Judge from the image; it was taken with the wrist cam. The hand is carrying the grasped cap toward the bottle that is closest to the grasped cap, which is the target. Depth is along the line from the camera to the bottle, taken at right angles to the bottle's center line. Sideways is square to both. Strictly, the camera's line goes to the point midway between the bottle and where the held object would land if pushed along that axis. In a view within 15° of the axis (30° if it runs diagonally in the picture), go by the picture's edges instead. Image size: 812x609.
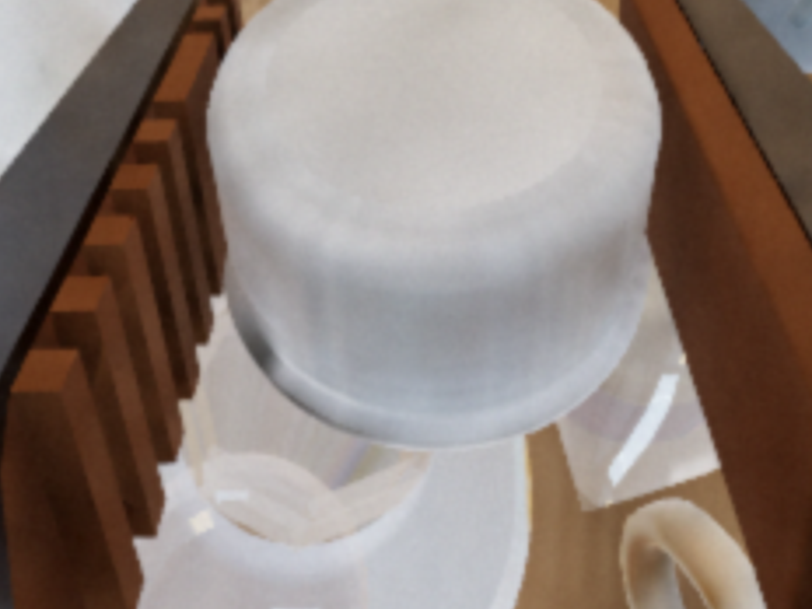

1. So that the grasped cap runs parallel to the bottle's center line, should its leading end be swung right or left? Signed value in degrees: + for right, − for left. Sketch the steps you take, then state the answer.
Leading end at (433, 238)
10 mm back along its center line: (432, 147)
If it were straight, that would be at (466, 171)
The difference has a component of 39.9 px left
At about 15.35 px/mm, that's 39.9 / 15.35 = 2.6 mm
Its back end leans asin(2.6 / 10) = 15° that way, so its leading end points right
=> -15

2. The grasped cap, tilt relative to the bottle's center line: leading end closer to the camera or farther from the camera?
Closer

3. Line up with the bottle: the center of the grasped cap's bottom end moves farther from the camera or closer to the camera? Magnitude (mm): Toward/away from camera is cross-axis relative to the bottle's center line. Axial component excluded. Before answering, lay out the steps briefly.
Leading end at (433, 238), bottle at (322, 353)
Gap along the axis ≈ 18.0 mm
Pushed straight on, it lands at (390, 328)
Its miss has a component of 50.9 px farther from the camera
Scale that way ≈ 11.66 px/mm
Offset = 50.9 / 11.66 = 4.4 mm
=> 4.4 mm closer
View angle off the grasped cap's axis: 35°
